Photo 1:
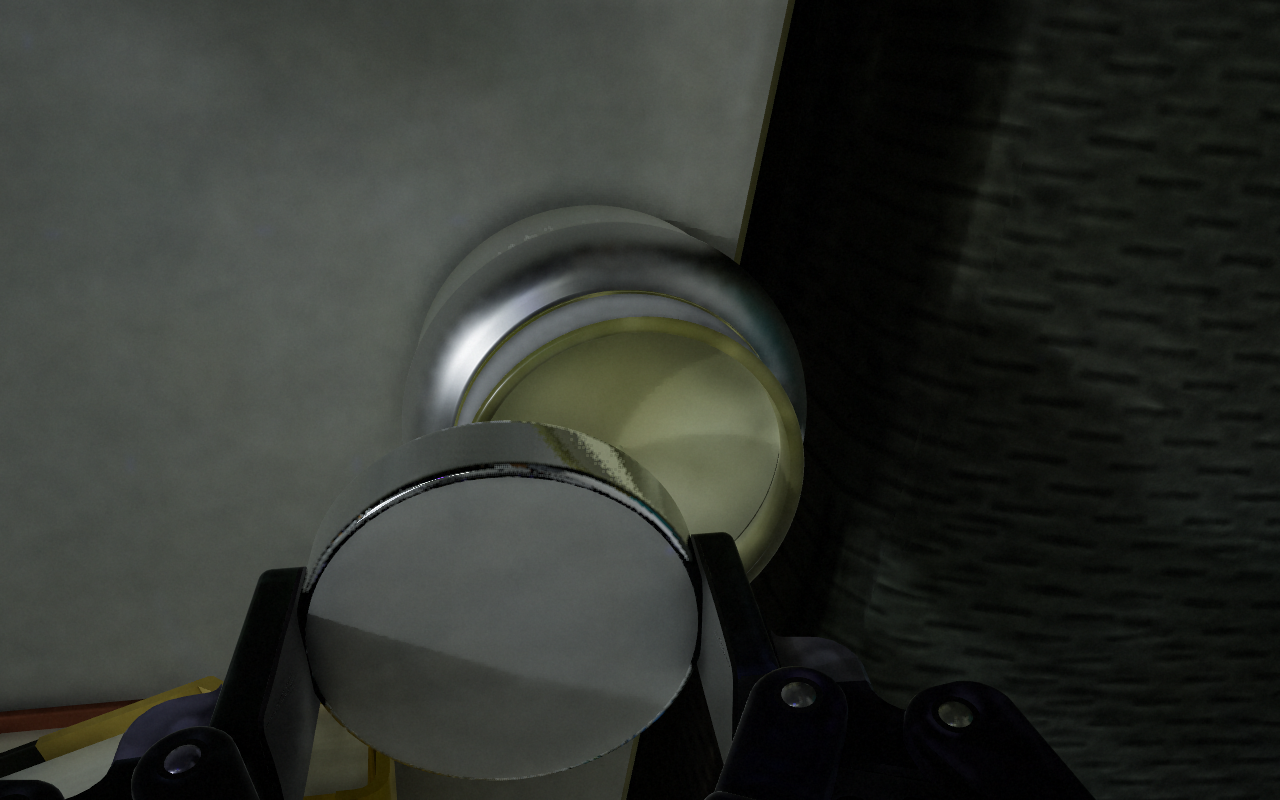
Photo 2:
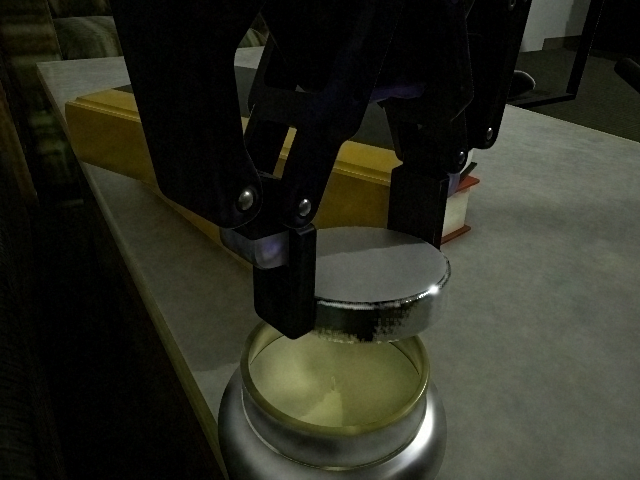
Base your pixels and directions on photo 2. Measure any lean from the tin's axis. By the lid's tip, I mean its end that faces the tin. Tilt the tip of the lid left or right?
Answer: Left

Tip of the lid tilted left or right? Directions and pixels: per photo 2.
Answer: Right

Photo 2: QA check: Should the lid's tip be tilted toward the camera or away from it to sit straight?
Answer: The tip should be tilted 7° away from the camera.

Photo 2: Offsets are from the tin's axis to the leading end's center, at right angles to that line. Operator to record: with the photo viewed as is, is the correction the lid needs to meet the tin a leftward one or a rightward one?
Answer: Leftward

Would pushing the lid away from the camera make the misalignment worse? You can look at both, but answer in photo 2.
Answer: Yes
